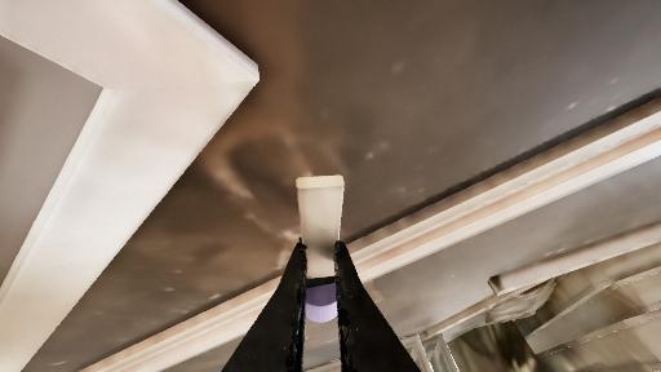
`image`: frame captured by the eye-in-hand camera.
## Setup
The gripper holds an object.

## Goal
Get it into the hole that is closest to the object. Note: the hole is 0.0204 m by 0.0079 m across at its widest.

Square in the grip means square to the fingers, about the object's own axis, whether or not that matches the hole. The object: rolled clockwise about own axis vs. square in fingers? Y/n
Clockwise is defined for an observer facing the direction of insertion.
no
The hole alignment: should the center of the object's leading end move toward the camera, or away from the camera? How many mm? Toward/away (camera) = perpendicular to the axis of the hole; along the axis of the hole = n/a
0 mm
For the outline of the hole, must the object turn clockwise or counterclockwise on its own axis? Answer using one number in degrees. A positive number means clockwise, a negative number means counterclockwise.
-6
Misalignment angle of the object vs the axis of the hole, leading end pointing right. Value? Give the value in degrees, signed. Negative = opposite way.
0
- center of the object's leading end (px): (320, 272)
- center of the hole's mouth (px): (320, 278)
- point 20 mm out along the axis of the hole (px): (320, 264)
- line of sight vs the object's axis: 24 deg
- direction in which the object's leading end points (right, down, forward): [-0.03, 0.67, 0.74]
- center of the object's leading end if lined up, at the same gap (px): (320, 273)
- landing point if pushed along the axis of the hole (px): (320, 278)
